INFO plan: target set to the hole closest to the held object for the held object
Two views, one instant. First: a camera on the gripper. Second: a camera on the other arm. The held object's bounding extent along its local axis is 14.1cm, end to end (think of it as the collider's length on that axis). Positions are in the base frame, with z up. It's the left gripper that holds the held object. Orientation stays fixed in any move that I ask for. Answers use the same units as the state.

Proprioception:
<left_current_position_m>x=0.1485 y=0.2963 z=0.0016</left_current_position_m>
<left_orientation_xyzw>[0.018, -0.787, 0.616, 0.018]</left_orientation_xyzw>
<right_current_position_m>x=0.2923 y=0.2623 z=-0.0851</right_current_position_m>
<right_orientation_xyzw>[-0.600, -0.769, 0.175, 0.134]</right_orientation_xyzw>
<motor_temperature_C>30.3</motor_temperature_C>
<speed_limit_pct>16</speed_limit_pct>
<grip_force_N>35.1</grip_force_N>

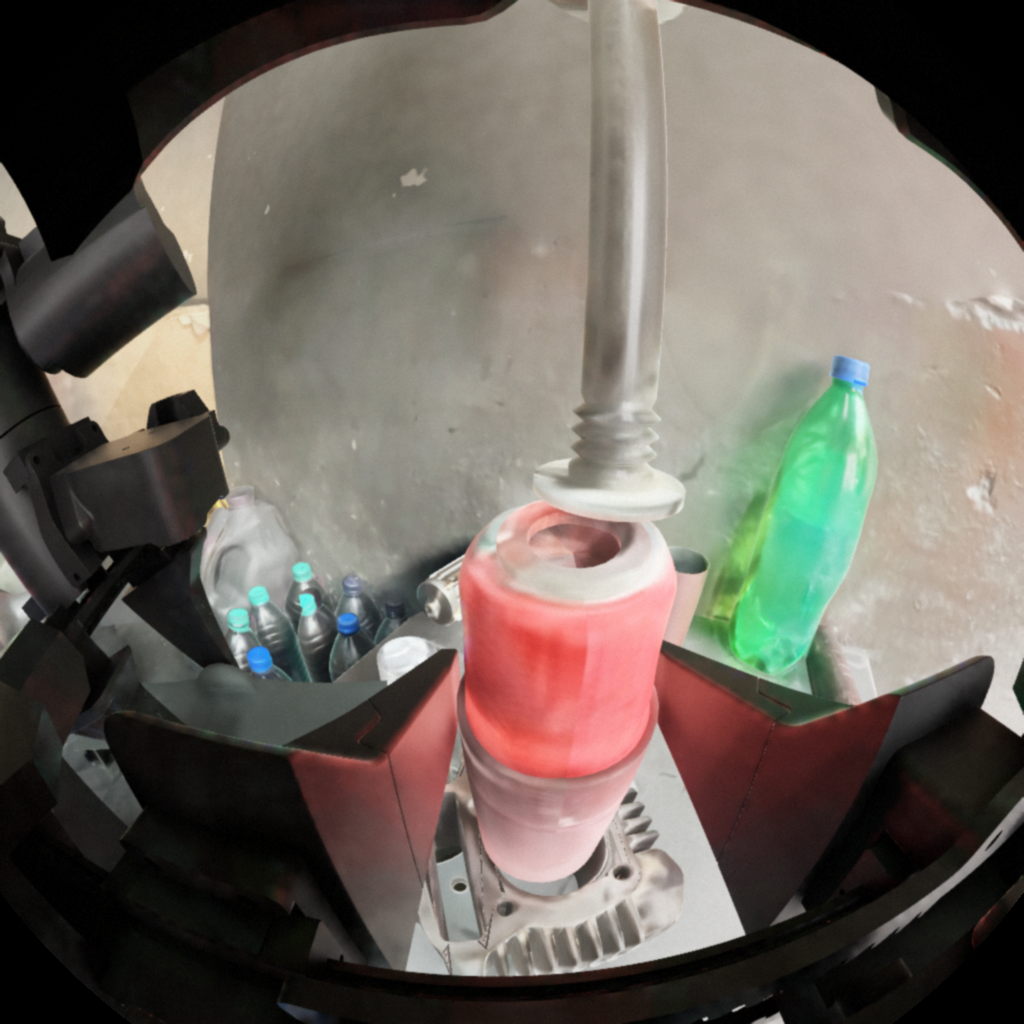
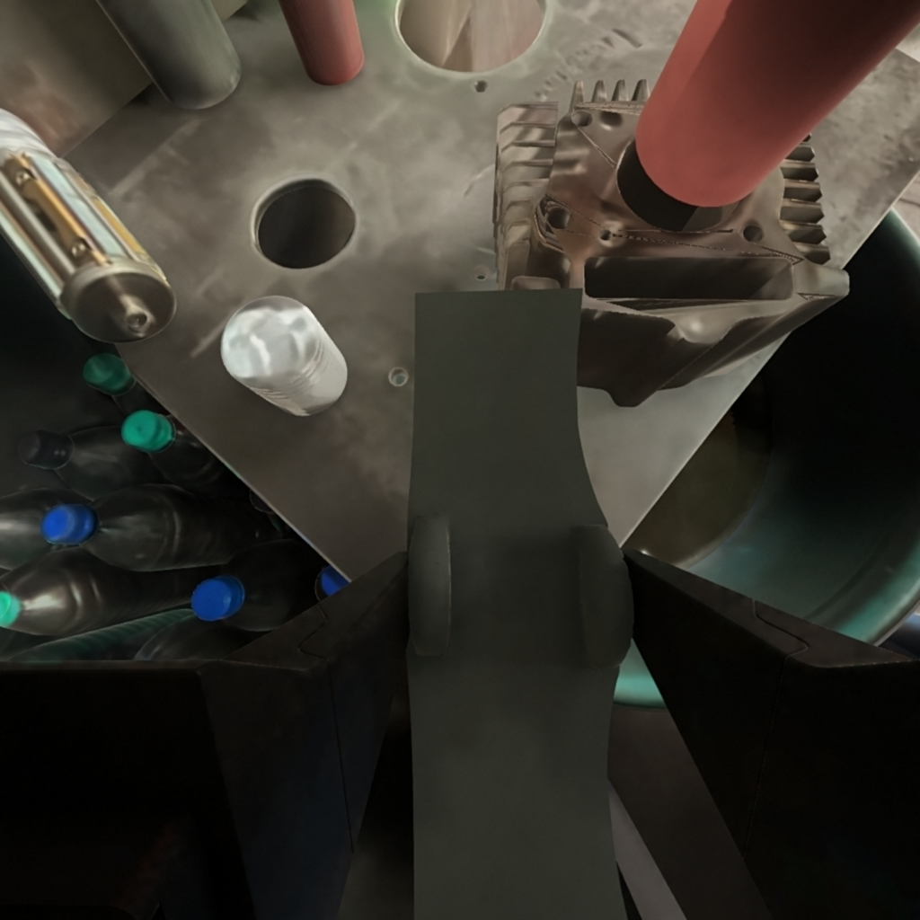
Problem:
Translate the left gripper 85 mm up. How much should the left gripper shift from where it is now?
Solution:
x=0.0000 y=0.0000 z=0.0850
